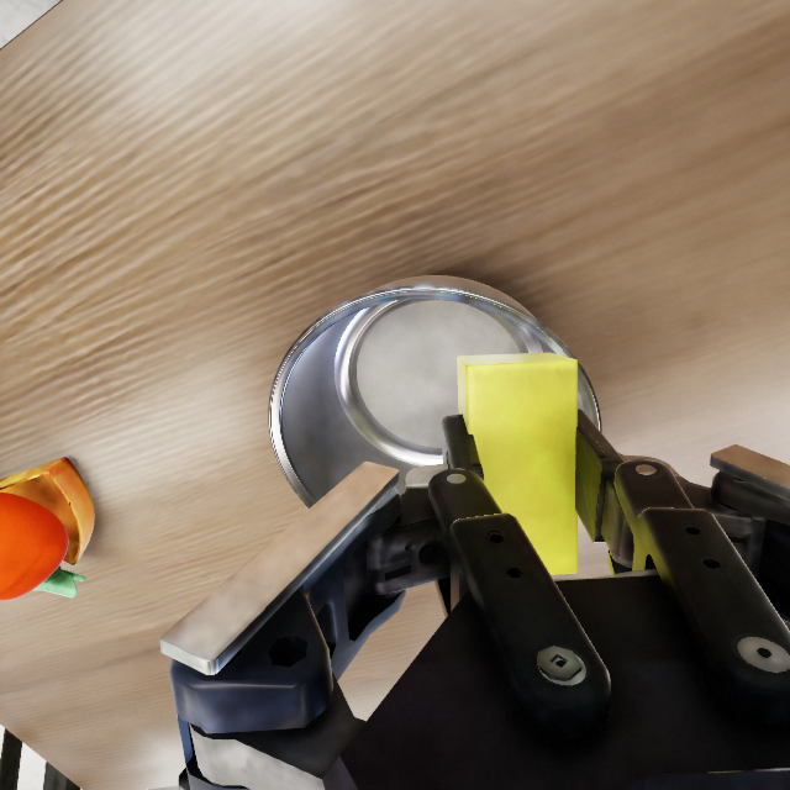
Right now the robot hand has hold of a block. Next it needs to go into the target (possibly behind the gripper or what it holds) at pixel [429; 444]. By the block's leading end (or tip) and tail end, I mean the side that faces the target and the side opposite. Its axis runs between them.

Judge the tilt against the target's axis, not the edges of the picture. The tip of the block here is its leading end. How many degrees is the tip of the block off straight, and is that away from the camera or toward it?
21°, away from the camera
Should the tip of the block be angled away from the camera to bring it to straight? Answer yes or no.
no
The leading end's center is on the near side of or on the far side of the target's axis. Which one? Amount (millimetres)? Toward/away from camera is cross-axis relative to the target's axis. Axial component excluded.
near side, 12.2 mm
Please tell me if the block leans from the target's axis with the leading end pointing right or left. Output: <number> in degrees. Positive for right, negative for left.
-7
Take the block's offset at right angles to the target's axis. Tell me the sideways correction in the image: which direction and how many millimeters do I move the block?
Left, 25.4 mm
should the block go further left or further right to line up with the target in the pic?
further left
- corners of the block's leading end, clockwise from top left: (456, 356), (550, 351), (551, 533), (462, 537)
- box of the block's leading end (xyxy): [456, 351, 551, 537]
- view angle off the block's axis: 18°
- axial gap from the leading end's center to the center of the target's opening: 15.5 mm
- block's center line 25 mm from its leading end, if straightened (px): (507, 498)
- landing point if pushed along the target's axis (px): (504, 420)
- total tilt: 22°
